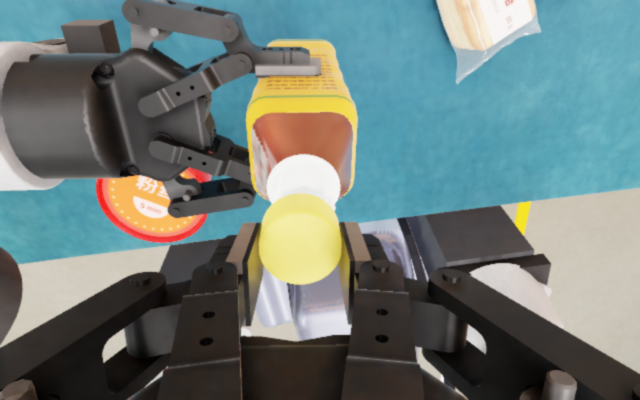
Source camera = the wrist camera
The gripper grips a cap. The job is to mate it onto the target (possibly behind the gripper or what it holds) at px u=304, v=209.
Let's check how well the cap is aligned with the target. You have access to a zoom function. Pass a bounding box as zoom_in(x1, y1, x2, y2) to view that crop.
zoom_in(220, 150, 350, 280)
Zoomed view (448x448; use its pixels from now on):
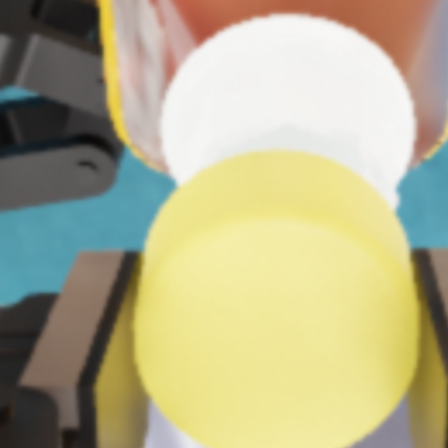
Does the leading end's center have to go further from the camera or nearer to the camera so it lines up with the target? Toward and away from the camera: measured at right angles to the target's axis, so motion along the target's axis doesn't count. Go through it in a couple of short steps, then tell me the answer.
Leading end at x=277, y=273, target at x=290, y=205
Gap along the axis ≈ 8.1 mm
Pushed straight on, it lands at x=276, y=233
Its miss has a component of 27.8 px further from the camera
Scale that way ≈ 6.92 px/mm
Offset = 27.8 / 6.92 = 4.0 mm
Answer: nearer
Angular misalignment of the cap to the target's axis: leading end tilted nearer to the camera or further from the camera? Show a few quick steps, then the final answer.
If it were straight, the cap would be seen about 36° from end-on
It's seen about 26° from end-on
Its rear end leans 36 - 26 = 10° nearer to the camera, so its leading end points further from the camera
Answer: further
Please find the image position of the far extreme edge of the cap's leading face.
x=278, y=389
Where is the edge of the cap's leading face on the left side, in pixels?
x=142, y=275
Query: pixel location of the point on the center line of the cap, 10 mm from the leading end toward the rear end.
x=277, y=313
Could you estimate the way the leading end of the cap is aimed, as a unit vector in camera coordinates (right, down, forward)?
[-0.05, -0.37, 0.93]
